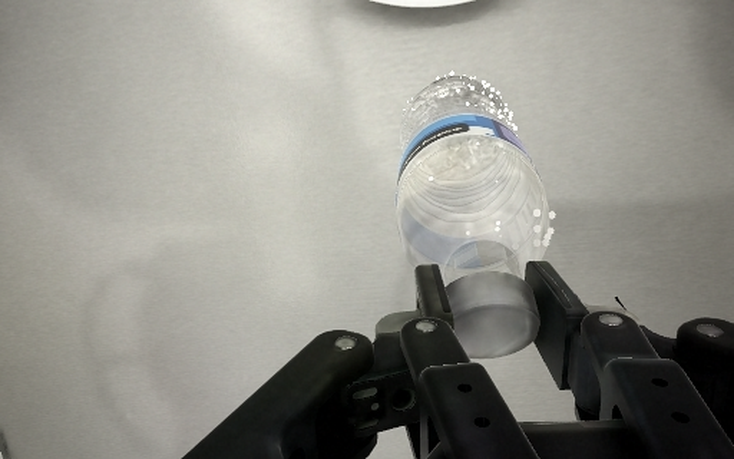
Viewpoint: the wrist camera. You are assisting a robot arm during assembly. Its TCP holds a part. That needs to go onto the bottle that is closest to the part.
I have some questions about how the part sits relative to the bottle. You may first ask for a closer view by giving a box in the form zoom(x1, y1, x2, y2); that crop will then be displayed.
zoom(380, 220, 550, 390)
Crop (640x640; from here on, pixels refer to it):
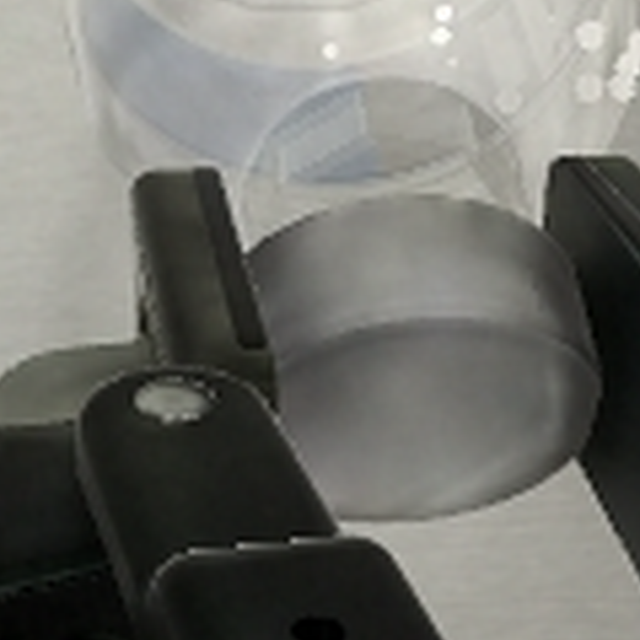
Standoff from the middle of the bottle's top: 10.5 mm
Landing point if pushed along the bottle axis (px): (375, 235)
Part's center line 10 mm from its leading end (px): (408, 409)
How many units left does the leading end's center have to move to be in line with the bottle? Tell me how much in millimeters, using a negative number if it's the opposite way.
-1.2
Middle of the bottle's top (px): (392, 254)
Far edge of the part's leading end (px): (406, 402)
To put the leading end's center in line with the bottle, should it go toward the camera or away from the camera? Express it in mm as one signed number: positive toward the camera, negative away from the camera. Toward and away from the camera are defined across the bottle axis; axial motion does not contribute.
-2.2
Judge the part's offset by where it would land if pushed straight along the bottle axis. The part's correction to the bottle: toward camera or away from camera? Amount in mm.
Away from camera, 2.2 mm.
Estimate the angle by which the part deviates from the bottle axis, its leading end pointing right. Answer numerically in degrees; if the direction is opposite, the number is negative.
0
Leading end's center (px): (388, 303)
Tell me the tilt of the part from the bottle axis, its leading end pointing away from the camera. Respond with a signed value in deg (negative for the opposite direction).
-21
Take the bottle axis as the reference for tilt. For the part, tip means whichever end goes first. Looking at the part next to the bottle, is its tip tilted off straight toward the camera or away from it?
Its tip is tilted off toward the camera.
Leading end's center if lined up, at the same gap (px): (406, 323)
